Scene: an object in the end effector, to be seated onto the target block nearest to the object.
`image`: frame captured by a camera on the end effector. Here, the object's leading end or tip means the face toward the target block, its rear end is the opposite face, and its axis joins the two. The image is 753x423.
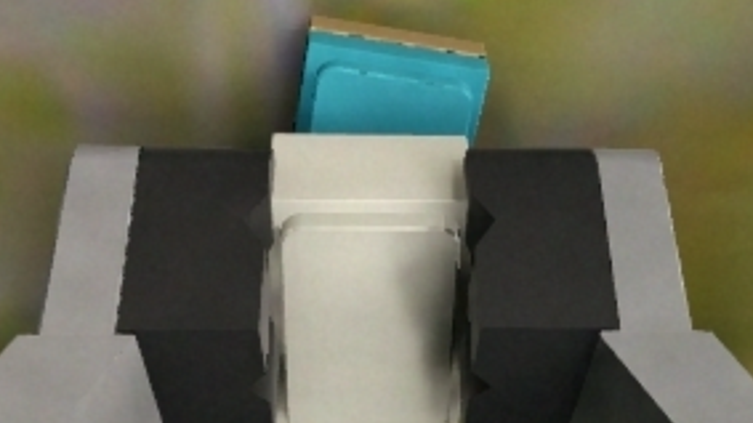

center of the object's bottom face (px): (368, 250)
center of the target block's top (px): (369, 227)
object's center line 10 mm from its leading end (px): (369, 325)
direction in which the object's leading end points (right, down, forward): [-0.05, -0.56, 0.82]
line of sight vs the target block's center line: 31 degrees
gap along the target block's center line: 0.38 cm
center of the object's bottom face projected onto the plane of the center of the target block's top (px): (368, 228)
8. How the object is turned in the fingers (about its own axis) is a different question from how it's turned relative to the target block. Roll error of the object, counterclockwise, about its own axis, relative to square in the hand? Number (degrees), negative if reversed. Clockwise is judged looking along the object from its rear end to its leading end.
0
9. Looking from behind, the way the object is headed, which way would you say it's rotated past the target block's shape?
Counterclockwise.
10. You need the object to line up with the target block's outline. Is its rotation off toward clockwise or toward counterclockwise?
It's off toward counterclockwise.
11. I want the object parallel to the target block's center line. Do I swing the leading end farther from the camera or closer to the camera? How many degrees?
5 degrees farther
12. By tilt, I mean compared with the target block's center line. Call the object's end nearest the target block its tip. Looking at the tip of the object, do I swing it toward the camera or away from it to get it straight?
Away
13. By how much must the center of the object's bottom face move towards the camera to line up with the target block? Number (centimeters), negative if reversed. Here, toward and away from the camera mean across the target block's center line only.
0.00
